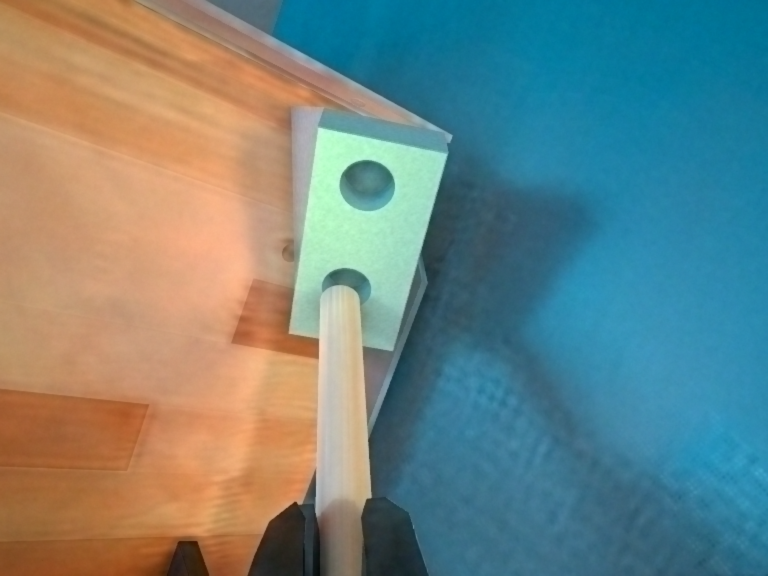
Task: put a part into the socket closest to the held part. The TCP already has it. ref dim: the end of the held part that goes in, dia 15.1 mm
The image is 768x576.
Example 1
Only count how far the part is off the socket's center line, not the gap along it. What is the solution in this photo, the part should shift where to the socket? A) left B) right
B
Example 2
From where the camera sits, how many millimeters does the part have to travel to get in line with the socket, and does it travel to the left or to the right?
2 mm, to the right
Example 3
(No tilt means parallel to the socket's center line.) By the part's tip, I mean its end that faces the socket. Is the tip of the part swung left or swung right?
It's swung left.
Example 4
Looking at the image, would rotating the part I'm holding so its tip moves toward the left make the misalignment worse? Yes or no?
Yes
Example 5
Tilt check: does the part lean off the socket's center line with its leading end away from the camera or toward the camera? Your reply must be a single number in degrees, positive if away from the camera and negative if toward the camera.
-3.5
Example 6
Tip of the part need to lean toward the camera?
No
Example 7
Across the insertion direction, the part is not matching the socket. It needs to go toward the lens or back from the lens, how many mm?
Toward the lens, 4 mm.
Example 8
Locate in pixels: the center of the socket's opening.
(346, 288)
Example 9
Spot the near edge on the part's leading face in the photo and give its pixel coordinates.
(342, 284)
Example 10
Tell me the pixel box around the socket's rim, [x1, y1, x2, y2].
[321, 268, 371, 308]
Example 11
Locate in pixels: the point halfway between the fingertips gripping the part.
(344, 528)
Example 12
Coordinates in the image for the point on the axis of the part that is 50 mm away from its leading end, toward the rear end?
(340, 400)
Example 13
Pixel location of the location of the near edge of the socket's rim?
(349, 268)
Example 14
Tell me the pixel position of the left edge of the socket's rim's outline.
(321, 285)
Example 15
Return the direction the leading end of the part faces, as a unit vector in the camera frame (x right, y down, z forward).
[-0.06, -0.62, 0.78]
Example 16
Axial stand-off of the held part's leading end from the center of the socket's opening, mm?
2 mm
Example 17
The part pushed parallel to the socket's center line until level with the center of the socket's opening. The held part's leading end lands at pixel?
(340, 297)
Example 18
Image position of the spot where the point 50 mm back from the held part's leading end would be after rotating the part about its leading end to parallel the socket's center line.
(326, 392)
